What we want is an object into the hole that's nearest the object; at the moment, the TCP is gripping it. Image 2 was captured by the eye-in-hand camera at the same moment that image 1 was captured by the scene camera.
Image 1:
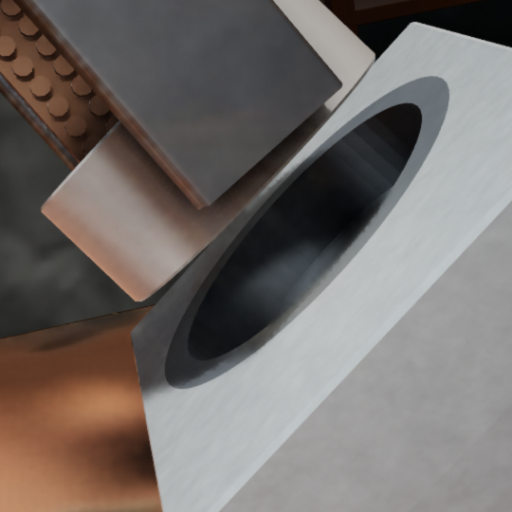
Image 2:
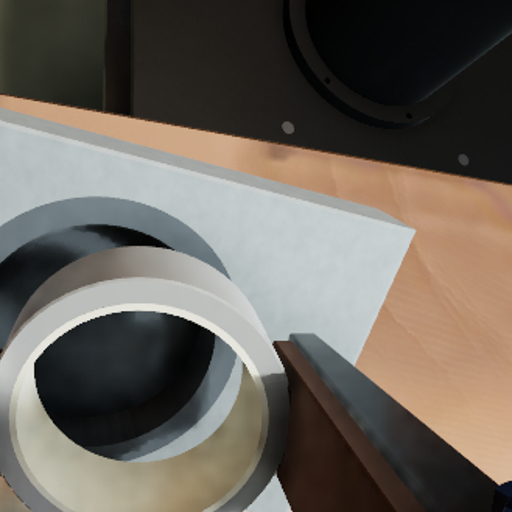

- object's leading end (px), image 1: (254, 180)
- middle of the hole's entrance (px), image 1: (299, 230)
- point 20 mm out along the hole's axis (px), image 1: (193, 137)
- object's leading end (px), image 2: (138, 372)
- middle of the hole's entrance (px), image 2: (94, 344)
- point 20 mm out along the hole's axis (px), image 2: (103, 399)
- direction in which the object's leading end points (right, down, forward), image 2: [0.00, -0.34, 0.94]
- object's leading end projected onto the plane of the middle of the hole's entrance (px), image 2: (130, 344)
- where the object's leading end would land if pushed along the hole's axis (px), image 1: (314, 232)
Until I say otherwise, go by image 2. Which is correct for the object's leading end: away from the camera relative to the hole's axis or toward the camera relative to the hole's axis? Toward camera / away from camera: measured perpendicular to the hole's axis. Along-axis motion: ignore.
away
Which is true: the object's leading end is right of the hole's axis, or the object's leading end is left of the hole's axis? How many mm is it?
right, 6.6 mm
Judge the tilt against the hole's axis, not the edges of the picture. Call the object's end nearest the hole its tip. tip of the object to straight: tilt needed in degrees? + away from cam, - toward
-5°
